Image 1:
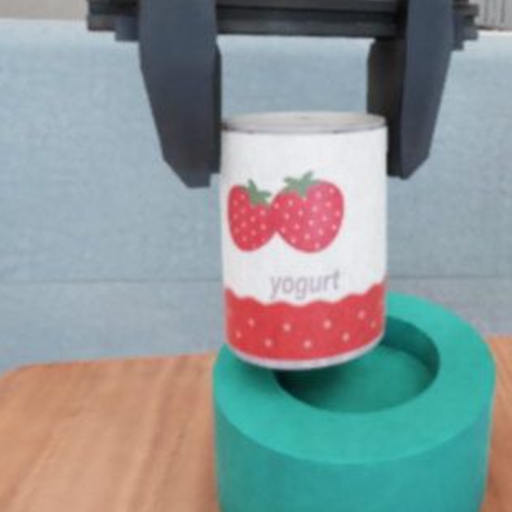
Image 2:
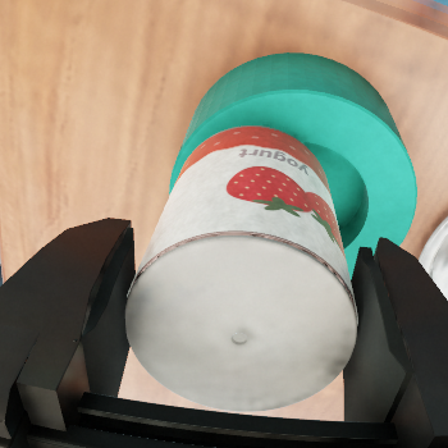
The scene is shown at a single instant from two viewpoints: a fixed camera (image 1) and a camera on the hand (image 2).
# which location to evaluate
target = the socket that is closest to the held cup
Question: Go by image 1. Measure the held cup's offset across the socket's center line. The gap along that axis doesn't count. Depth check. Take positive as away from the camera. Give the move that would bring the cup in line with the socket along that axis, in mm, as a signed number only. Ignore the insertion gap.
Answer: -3.8
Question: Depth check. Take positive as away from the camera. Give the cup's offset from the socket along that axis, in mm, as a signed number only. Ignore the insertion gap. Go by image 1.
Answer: +3.8
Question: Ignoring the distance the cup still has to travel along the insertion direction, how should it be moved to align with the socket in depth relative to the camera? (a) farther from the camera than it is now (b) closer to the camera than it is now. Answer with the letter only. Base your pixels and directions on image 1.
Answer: b
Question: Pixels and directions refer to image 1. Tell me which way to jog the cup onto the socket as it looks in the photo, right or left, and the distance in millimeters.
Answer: Right, 14.0 millimeters
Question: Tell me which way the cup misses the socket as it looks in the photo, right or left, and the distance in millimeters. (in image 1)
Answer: Left, 14.0 millimeters
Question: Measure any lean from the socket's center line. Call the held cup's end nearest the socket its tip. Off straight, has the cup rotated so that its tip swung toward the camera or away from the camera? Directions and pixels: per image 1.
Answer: Toward the camera
